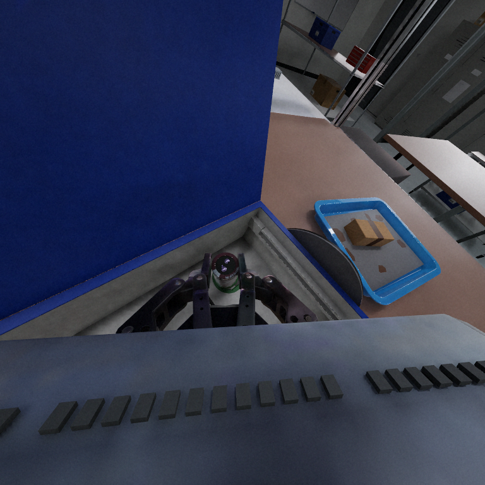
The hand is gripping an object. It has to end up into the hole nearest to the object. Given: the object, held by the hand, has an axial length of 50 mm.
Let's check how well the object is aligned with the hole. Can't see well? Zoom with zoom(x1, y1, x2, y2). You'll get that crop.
zoom(170, 230, 270, 330)
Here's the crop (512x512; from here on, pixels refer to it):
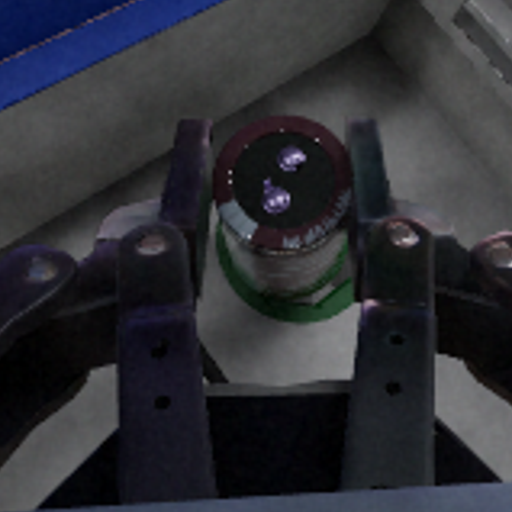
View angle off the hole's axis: 24°

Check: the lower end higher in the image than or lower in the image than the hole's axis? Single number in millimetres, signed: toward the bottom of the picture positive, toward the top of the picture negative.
2.8

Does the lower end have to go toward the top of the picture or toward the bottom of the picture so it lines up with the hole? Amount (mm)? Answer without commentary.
Up, 2.8 mm

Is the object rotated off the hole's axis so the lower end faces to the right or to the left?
Right

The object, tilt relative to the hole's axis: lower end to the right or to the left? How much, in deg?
Right, 15°
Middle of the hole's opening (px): [297, 240]
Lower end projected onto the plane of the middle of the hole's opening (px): [283, 249]
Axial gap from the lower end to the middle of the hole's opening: 6.2 mm

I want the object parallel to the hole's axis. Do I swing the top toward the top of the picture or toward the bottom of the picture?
Up

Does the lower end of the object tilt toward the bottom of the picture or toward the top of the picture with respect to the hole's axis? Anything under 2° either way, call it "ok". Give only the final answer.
Up
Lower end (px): [289, 241]
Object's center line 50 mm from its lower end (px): [282, 171]
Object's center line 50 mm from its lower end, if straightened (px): [346, 164]
